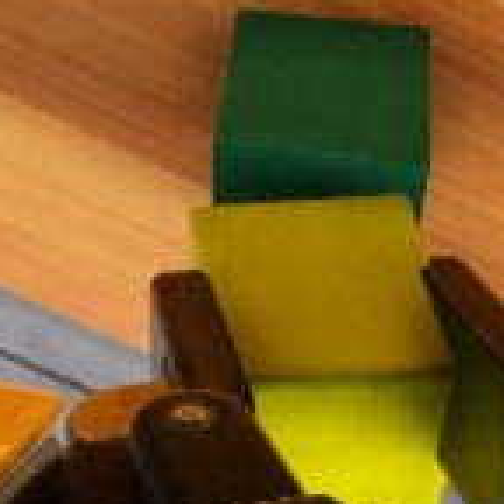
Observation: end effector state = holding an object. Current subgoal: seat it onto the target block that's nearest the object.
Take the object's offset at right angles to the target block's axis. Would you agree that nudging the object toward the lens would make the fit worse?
No

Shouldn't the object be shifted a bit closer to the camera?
Yes

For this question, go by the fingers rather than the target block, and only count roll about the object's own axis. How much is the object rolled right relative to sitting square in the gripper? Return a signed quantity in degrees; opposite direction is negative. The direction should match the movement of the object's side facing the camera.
-2

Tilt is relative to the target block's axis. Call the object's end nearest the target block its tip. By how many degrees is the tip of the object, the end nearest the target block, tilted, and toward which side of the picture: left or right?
15° to the left

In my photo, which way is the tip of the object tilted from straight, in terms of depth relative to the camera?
Away from the camera

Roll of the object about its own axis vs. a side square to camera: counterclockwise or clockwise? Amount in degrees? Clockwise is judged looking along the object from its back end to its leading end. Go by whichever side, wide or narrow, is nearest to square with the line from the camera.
Clockwise, 12°

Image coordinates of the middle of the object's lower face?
[292, 273]

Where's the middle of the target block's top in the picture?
[313, 225]

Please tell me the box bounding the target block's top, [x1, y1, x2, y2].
[208, 140, 432, 304]

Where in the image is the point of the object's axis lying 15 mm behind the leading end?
[312, 360]

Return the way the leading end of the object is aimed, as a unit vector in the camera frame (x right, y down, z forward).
[-0.05, -0.58, 0.81]

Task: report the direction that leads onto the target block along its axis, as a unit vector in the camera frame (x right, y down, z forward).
[0.20, -0.63, 0.75]

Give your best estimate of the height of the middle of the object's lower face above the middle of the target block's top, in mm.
6.2 mm

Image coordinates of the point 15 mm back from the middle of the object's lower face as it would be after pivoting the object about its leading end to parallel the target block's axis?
[283, 363]

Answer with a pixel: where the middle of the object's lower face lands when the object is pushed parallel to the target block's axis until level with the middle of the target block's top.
[296, 240]
